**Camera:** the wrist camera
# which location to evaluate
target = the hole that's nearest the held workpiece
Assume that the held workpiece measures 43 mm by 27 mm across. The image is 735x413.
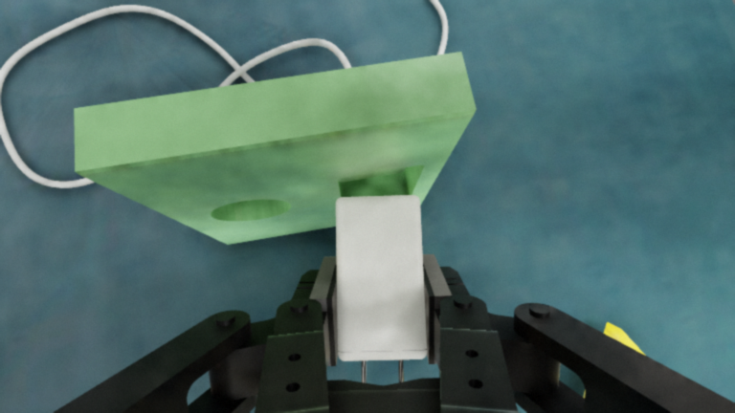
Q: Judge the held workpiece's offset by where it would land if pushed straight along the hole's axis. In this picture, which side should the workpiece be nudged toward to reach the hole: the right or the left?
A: It should be nudged toward the right.
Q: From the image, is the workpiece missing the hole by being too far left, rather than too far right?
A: Yes
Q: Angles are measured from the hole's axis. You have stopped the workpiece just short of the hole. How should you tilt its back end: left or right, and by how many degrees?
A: Right, 9°
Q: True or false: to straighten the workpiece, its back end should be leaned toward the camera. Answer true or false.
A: true
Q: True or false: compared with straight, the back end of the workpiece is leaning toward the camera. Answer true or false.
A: false
